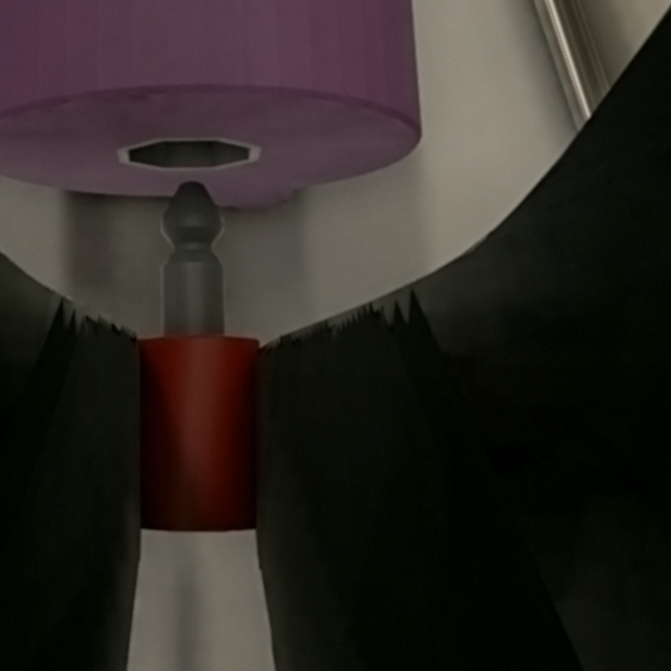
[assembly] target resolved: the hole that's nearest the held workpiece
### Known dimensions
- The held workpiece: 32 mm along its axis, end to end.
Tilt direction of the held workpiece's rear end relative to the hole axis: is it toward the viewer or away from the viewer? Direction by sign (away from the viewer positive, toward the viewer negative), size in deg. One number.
-1
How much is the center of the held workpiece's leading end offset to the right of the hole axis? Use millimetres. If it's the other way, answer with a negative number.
0.2
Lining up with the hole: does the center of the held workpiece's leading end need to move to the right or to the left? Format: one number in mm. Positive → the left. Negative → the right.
0.2
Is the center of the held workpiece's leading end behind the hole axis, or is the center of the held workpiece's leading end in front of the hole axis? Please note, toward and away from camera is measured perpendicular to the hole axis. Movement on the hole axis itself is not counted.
in front
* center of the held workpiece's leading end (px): (191, 182)
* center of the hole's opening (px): (188, 155)
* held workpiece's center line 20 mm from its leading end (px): (194, 393)
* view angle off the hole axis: 77 degrees
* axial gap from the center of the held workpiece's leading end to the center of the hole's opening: 3.8 mm
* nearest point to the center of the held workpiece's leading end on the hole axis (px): (189, 191)
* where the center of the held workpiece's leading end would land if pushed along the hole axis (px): (190, 145)
